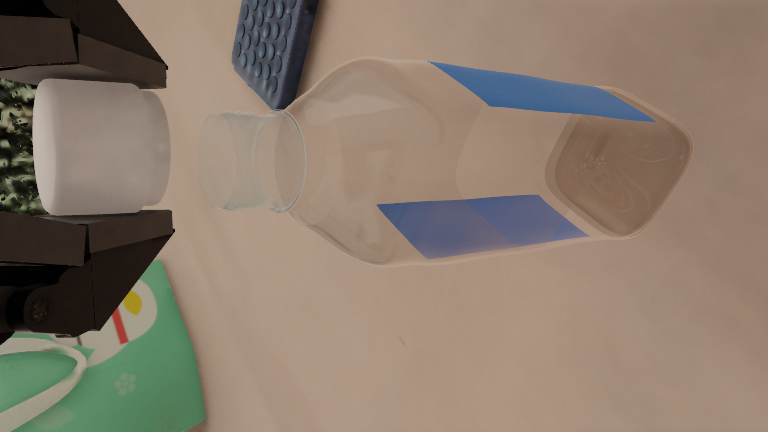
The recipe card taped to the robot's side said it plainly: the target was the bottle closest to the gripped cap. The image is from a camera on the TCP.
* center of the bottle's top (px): (222,161)
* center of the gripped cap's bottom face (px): (151,148)
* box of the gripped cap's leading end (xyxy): [135, 91, 171, 205]
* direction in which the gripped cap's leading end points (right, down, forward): [0.78, -0.06, 0.62]
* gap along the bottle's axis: 16 mm
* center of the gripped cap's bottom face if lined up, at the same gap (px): (161,161)
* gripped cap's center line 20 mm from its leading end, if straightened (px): (64,148)
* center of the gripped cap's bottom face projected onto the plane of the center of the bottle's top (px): (212,149)

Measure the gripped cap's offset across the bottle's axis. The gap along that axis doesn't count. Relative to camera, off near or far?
Far

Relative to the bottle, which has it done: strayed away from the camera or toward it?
away

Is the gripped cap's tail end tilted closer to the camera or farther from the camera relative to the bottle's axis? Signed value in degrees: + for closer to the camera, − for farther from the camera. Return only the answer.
-1

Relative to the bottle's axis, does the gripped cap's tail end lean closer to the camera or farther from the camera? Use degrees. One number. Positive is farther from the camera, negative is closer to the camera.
+1
